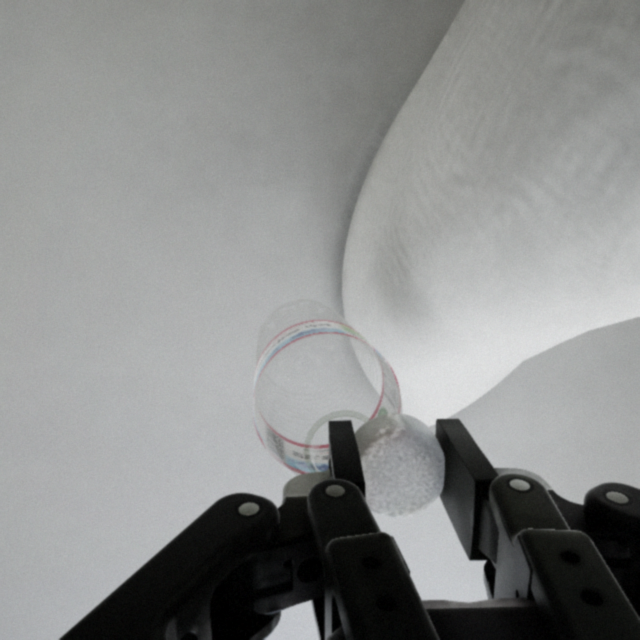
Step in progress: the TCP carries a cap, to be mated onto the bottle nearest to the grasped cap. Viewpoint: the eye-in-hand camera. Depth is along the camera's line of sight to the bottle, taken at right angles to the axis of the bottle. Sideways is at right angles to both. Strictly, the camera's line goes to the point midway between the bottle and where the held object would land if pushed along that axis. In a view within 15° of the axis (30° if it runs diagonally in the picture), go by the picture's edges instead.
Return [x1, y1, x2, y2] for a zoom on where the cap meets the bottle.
[280, 320, 520, 560]
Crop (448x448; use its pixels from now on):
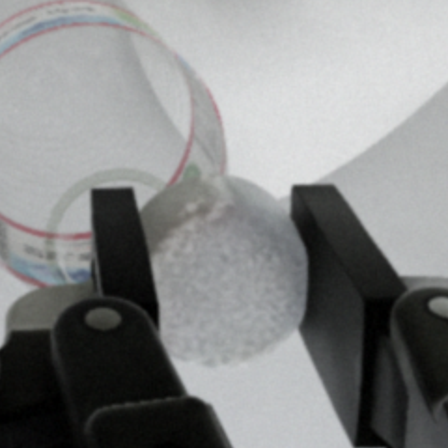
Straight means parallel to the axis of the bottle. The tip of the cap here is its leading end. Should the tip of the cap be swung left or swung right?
It should be swung left.
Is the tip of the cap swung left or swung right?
It's swung right.
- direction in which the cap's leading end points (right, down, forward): [-0.04, -0.21, 0.98]
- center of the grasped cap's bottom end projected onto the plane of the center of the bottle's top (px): (190, 221)
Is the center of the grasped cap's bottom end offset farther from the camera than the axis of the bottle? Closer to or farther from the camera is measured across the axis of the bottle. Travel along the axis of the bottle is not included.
no
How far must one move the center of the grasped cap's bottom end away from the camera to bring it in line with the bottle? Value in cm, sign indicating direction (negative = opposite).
0.2
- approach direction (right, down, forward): [-0.11, -0.16, 0.98]
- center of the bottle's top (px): (128, 265)
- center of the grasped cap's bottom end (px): (210, 255)
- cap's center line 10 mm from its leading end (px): (221, 285)
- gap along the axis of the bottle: 1.5 cm
